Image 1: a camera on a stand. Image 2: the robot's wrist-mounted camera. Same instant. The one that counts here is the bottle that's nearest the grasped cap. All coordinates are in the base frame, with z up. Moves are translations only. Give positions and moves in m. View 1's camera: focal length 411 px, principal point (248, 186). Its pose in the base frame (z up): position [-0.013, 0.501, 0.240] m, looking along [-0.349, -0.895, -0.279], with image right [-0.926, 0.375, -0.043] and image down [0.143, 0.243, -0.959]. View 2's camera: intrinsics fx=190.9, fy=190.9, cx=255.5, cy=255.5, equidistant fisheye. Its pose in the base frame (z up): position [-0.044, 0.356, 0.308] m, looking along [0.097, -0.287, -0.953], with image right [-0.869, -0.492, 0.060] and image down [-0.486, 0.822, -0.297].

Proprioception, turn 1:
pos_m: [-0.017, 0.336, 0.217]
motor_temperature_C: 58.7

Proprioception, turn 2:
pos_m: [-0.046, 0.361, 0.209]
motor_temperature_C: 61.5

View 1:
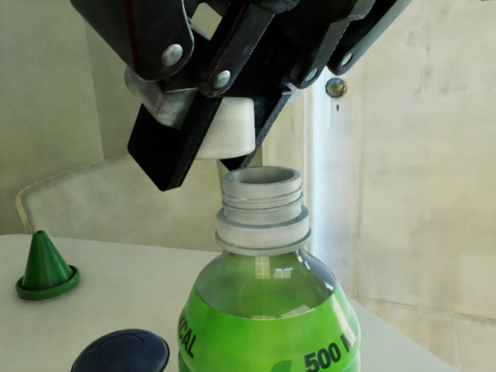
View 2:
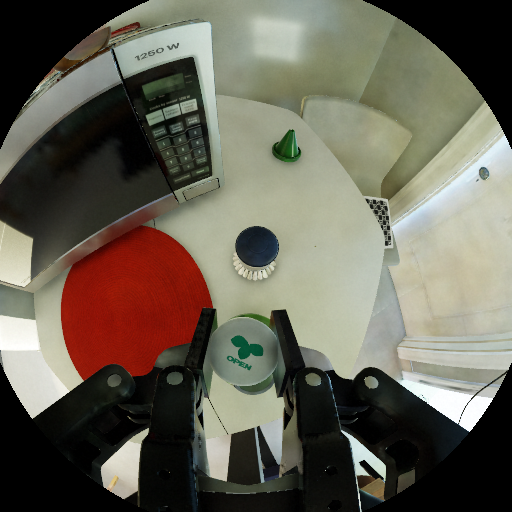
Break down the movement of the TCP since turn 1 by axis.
[-0.029, 0.025, -0.008]
